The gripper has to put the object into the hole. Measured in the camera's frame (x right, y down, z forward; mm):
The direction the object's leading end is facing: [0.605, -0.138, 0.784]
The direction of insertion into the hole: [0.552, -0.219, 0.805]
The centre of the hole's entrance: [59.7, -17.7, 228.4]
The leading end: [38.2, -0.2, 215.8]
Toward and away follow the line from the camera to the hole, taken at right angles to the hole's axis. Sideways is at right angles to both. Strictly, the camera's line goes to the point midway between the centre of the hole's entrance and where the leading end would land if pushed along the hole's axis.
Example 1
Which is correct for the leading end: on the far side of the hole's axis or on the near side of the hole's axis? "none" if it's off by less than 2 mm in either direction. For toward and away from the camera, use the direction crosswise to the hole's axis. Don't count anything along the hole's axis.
far side

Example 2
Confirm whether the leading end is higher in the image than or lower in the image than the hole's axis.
lower

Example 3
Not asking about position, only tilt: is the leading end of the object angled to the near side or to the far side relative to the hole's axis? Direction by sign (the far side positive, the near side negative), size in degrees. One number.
-1

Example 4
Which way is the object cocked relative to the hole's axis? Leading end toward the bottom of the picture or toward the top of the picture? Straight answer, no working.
down
